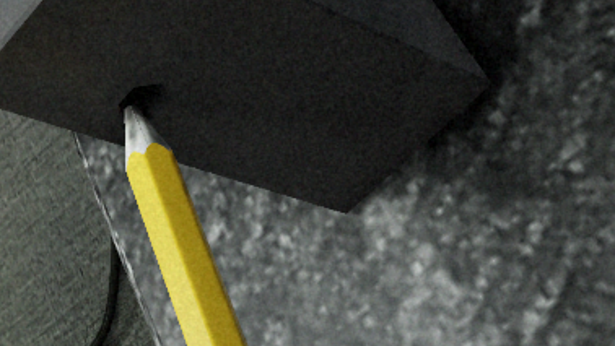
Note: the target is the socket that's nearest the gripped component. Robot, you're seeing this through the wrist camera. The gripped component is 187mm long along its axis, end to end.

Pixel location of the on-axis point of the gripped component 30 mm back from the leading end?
[191, 273]

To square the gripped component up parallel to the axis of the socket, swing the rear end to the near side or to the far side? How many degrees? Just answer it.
far side, 1°

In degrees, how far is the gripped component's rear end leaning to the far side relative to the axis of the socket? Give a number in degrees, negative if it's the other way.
-1

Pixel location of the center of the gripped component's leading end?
[130, 107]

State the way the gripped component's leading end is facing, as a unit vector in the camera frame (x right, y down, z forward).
[-0.23, -0.73, 0.64]

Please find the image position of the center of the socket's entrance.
[144, 103]

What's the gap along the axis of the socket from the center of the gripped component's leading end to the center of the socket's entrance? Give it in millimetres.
1 mm

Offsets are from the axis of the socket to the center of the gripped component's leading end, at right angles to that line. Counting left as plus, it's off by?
2 mm

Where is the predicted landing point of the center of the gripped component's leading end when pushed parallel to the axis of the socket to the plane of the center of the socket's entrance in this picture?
[127, 101]

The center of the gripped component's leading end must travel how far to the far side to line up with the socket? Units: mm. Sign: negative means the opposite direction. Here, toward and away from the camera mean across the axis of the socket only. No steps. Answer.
2

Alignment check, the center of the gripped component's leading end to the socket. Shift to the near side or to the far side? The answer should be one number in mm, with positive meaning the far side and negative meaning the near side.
2
